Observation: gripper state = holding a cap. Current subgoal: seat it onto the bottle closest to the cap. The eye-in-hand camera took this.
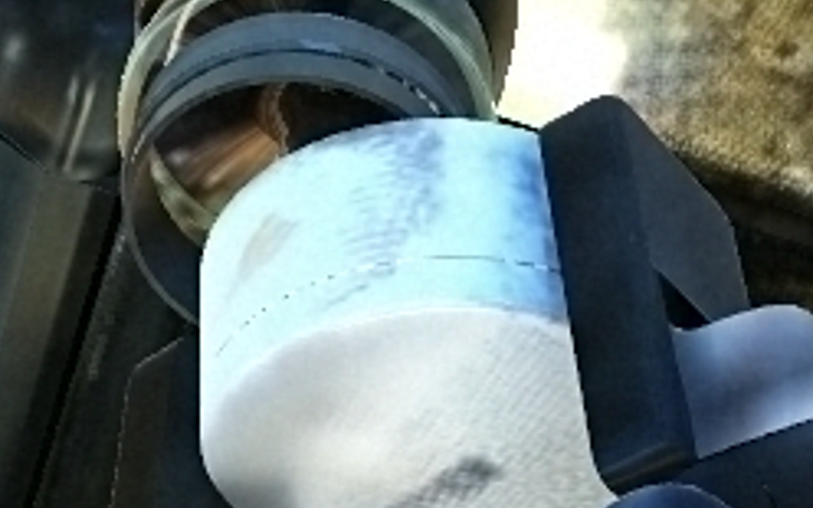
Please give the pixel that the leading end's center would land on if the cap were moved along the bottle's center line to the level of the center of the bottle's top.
(428, 229)
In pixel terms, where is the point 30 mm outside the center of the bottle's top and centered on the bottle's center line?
(265, 443)
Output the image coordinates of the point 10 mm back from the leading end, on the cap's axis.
(433, 364)
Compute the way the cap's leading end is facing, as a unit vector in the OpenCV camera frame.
[-0.08, -0.75, 0.66]
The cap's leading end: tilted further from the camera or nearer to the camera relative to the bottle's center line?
Nearer
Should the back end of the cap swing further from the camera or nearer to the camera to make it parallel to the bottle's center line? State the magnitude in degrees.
12° nearer
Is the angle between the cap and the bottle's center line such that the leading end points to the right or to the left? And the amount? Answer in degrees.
5° left
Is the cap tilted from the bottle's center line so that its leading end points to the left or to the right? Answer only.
Left
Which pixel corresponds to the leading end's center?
(427, 277)
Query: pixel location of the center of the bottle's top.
(297, 224)
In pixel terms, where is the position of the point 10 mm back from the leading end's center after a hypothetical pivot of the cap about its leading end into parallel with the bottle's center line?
(425, 347)
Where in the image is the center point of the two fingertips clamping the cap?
(417, 275)
